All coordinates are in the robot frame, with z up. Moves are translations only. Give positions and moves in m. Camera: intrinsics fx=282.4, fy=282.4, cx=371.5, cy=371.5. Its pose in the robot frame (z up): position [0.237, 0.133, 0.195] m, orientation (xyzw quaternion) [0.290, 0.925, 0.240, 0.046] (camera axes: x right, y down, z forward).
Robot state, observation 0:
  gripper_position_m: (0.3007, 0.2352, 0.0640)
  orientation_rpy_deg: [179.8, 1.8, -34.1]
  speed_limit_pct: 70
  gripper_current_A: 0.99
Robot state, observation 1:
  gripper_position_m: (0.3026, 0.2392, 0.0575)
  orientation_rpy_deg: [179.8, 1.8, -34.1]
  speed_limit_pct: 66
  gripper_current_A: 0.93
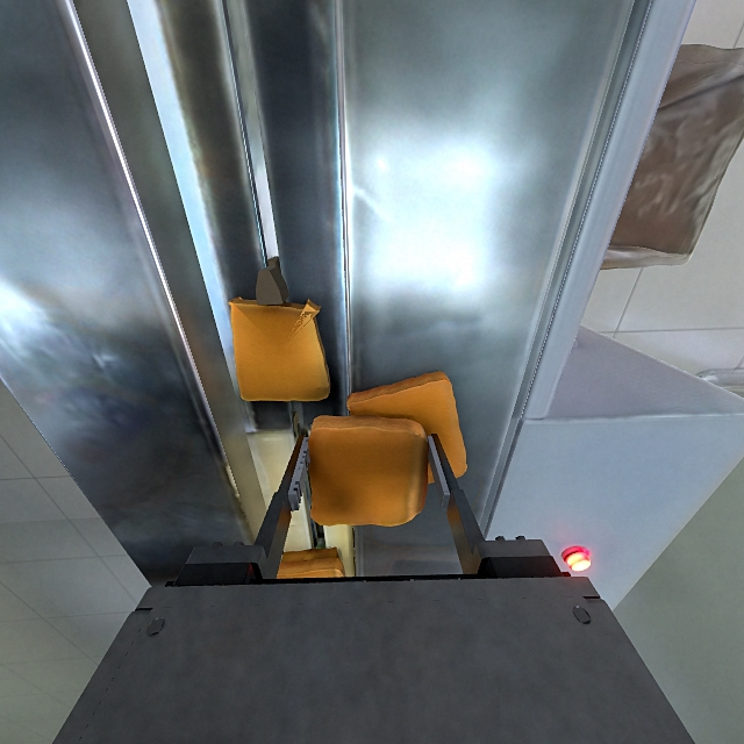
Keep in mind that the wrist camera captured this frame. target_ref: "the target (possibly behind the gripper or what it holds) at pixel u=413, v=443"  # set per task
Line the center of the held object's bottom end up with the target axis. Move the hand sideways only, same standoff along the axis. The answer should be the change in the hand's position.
(-0.0348, 0.0044, 0.0000)
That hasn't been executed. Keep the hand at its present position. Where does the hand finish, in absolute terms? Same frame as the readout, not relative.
(0.3026, 0.2392, 0.0575)
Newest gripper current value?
0.93 A
